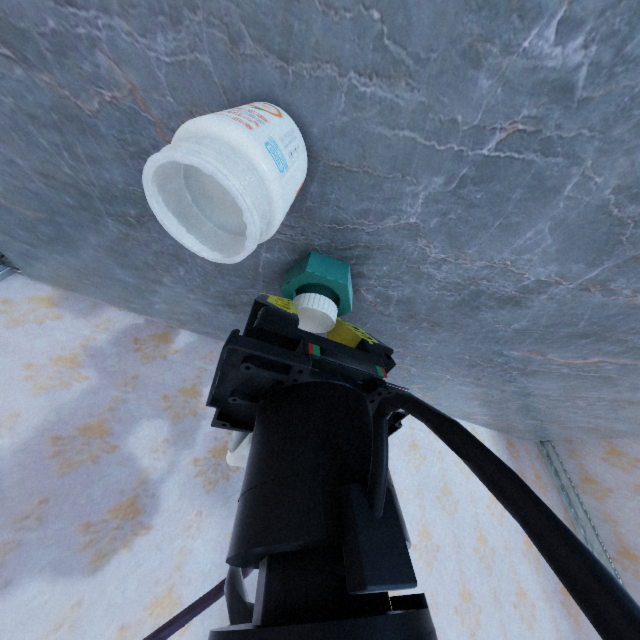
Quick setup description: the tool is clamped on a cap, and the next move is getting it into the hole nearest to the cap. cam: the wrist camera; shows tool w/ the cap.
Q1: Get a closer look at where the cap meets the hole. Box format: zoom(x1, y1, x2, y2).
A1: zoom(270, 230, 370, 330)
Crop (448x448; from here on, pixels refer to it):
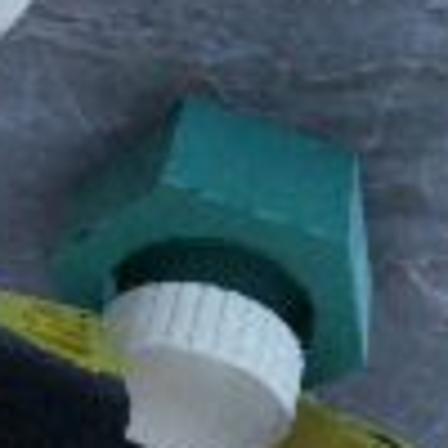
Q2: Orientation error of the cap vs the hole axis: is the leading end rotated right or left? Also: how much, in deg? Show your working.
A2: Leading end at (201, 349)
10 mm back along its center line: (191, 390)
If it were straight, that would be at (193, 387)
The difference has a component of 1.5 px left
At about 5.07 px/mm, that's 1.5 / 5.07 = 0.3 mm
Its back end leans asin(0.3 / 10) = 2° that way, so its leading end points right
Answer: Right, 2°
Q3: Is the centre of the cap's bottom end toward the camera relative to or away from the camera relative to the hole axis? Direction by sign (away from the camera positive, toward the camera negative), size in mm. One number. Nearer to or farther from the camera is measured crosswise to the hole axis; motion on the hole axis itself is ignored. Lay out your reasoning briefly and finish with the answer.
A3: Leading end at (201, 349), hole at (208, 318)
Gap along the axis ≈ 2.6 mm
Pushed straight in, it lands at (203, 340)
Its miss has a component of 22.7 px away from the camera
Scale that way ≈ 3.28 px/mm
Offset = 22.7 / 3.28 = 6.9 mm
Answer: 6.9
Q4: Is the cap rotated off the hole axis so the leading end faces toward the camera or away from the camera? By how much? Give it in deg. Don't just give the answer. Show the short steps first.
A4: If it were straight, the cap would be seen about 50° from end-on
It's seen about 55° from end-on
Its back end leans 55 - 50 = 5° away from the camera, so its leading end points toward the camera
Answer: Toward, 5°
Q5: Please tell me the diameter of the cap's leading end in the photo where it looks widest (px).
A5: 205 px
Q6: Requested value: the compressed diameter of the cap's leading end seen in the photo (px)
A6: 117 px
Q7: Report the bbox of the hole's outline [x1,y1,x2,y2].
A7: [103, 237, 314, 385]
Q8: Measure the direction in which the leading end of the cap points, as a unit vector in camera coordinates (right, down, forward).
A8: [0.18, -0.83, 0.53]
